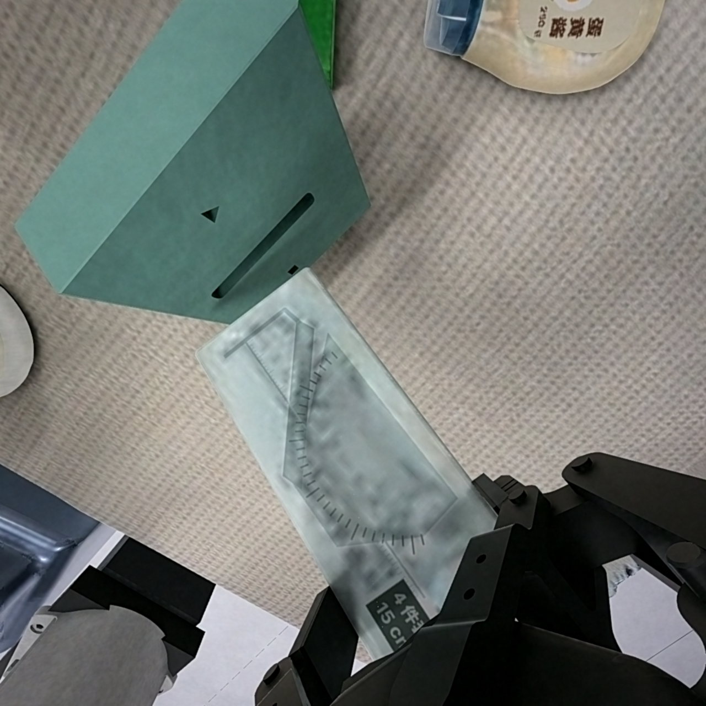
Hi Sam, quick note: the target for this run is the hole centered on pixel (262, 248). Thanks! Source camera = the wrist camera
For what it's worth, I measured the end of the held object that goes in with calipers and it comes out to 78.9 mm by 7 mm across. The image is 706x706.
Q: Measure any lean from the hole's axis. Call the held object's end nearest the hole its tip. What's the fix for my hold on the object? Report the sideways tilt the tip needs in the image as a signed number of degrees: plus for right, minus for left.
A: -4°

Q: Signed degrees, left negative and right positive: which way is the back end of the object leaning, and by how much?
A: -4°

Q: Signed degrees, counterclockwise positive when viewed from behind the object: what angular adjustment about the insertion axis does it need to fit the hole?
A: +8

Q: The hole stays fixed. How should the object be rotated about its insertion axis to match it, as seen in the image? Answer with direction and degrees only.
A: counterclockwise 8 degrees

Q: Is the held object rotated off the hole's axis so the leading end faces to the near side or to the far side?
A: Far side

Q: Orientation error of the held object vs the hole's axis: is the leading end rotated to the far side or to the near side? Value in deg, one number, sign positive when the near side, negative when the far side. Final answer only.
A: -4

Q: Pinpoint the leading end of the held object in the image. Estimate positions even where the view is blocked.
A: [252, 310]

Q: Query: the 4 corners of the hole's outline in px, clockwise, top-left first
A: [309, 190], [316, 200], [220, 299], [209, 296]

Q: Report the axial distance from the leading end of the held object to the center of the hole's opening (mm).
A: 27.0

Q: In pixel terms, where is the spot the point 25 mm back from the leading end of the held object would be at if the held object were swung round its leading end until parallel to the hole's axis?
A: [279, 344]

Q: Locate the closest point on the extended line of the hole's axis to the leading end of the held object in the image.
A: [290, 282]

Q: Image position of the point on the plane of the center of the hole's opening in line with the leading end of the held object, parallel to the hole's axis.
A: [224, 275]
